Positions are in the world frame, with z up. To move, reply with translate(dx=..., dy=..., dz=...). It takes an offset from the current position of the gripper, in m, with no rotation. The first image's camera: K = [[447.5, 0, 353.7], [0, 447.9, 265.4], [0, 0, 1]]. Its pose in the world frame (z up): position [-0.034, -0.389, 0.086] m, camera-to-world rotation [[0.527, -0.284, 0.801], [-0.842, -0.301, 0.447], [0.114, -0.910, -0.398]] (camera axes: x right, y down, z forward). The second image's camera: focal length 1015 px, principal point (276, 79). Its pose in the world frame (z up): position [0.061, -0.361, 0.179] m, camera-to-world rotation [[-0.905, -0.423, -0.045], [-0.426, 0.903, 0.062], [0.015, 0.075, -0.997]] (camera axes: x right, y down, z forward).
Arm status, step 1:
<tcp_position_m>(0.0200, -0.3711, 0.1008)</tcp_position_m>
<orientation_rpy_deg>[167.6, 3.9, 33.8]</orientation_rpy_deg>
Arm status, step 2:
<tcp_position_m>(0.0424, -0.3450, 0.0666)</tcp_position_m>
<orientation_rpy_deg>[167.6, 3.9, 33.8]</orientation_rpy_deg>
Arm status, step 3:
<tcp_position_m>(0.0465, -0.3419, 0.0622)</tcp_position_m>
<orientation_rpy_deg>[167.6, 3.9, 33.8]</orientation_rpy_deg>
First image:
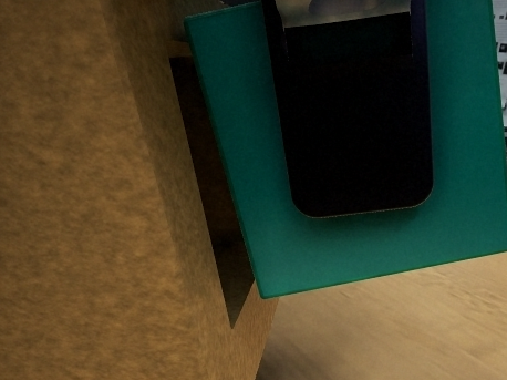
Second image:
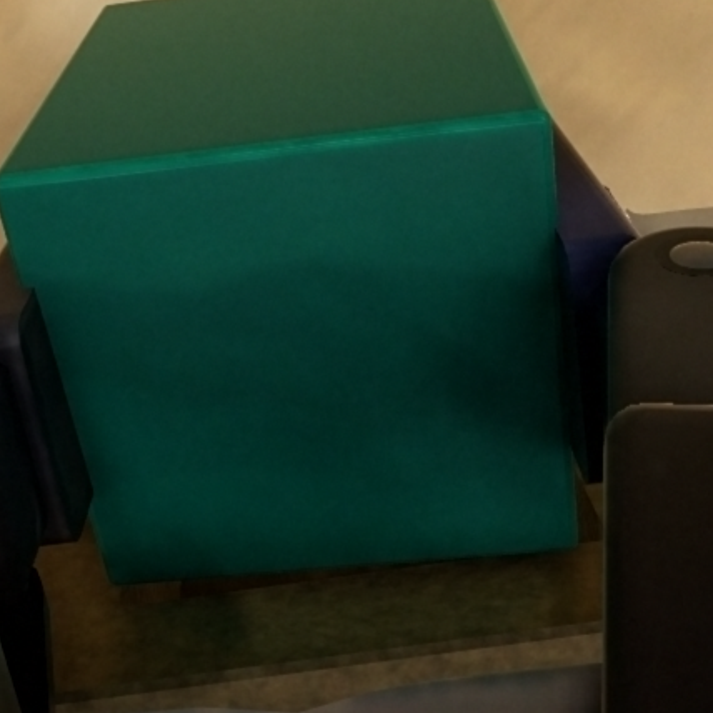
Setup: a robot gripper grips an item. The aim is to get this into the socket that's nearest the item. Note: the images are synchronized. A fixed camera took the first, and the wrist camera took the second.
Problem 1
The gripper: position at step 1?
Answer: (0.0200, -0.3711, 0.1008)
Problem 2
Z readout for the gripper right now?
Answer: 0.0622
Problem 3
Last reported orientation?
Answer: [167.6, 3.9, 33.8]
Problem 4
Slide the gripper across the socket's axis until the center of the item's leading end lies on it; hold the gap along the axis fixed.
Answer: translate(dx=0.0001, dy=-0.0005, dz=-0.0021)
